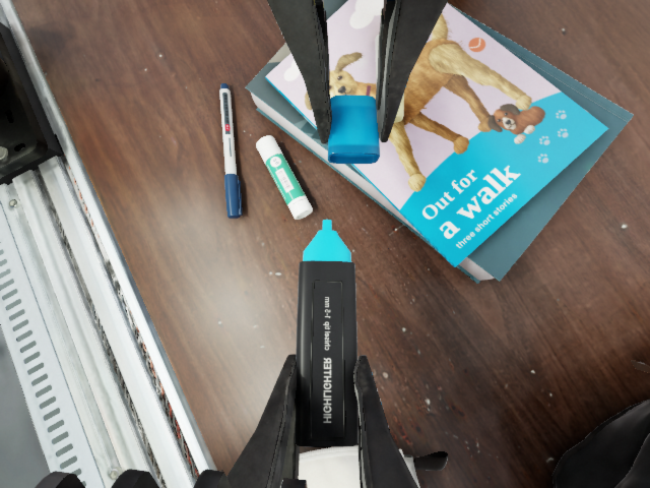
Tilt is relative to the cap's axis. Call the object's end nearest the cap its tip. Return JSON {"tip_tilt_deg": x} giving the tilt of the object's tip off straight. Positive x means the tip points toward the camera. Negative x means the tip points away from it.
{"tip_tilt_deg": -16}
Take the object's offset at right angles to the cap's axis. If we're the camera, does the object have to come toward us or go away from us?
toward us
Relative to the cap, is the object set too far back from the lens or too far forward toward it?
Too far back from the lens, 2.8 mm.
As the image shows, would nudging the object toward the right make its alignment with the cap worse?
No
